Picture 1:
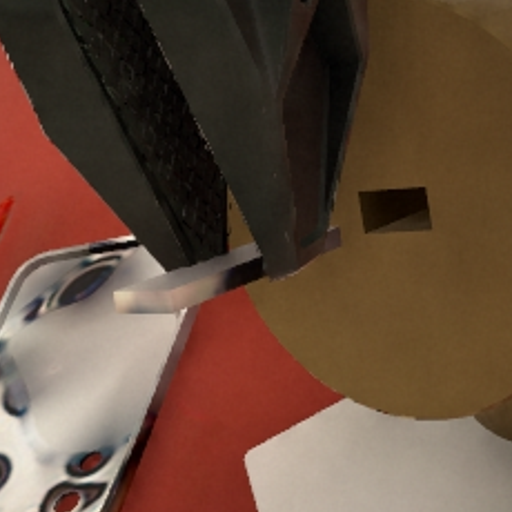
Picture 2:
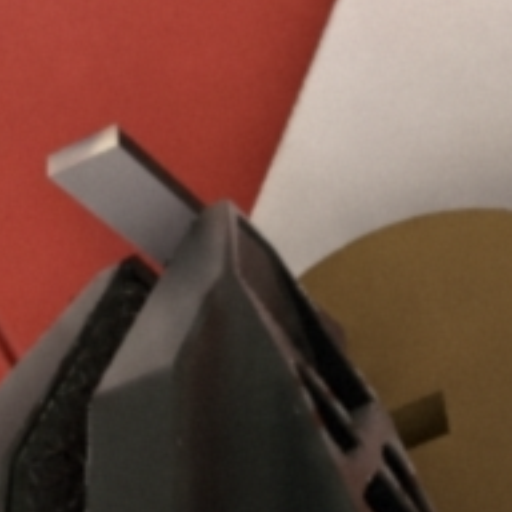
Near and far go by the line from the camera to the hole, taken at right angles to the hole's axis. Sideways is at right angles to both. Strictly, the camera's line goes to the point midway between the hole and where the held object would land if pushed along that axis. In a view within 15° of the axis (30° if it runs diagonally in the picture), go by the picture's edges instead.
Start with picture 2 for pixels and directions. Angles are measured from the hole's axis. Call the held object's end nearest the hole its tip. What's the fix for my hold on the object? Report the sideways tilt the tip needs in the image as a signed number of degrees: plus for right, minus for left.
-5°

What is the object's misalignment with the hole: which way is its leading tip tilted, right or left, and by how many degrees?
Right, 5 degrees

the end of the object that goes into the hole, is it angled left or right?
right
